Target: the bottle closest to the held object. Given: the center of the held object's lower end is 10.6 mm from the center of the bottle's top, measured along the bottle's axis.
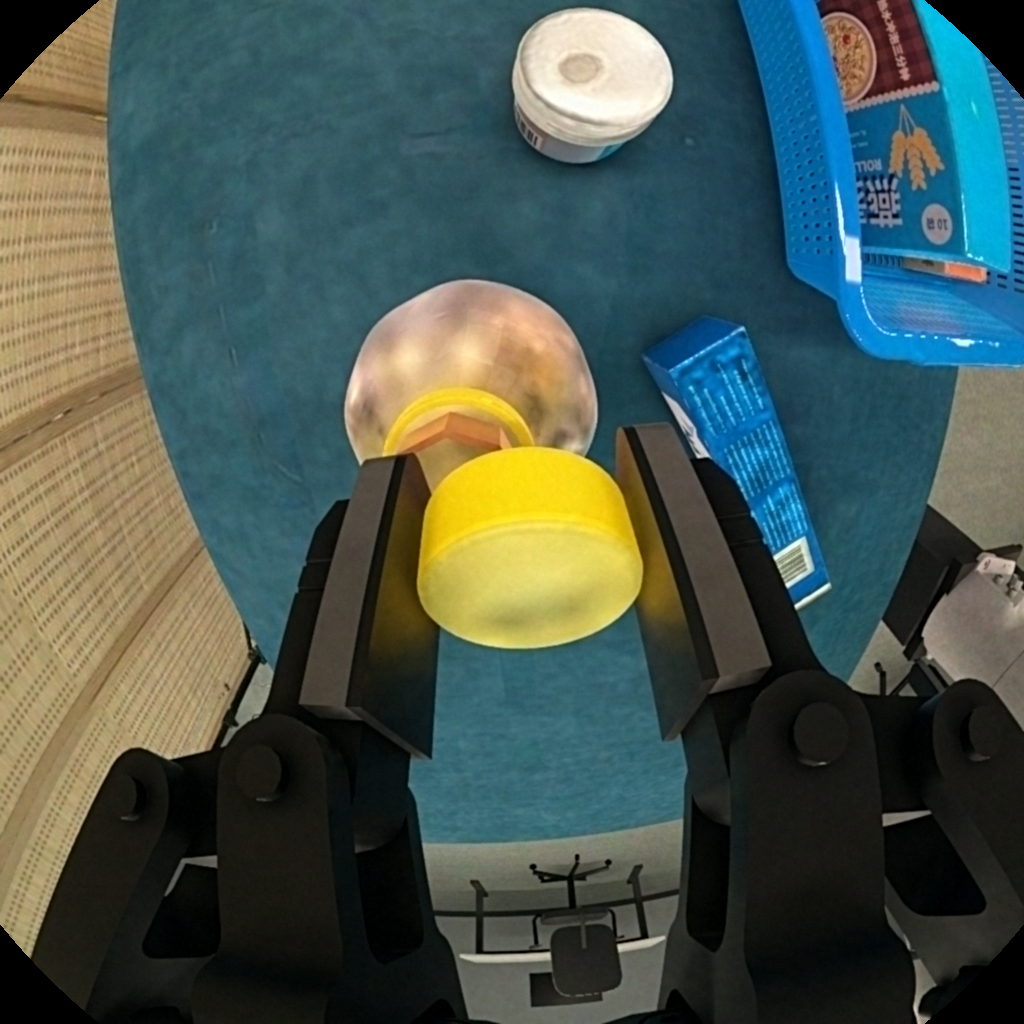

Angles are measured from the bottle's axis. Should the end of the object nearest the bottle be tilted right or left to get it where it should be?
right

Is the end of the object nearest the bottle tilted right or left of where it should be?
left

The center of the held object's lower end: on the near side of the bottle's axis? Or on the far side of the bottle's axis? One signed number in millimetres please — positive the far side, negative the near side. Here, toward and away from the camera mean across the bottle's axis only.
-2

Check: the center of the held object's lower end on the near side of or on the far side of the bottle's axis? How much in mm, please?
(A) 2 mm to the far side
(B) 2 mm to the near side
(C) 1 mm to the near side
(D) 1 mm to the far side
B

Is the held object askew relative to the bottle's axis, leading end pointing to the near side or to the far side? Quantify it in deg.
near side, 16 degrees

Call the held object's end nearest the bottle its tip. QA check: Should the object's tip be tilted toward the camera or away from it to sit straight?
The tip should be tilted 16° away from the camera.

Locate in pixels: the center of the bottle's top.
(453, 497)

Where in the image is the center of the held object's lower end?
(525, 521)

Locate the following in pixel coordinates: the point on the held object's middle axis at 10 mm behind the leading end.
(530, 577)

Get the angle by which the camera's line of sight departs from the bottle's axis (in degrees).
28 degrees

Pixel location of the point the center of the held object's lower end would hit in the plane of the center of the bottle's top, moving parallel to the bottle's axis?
(521, 489)

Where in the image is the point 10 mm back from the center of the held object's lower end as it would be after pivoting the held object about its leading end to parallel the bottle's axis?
(529, 561)

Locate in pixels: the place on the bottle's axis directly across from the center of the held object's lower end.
(447, 530)
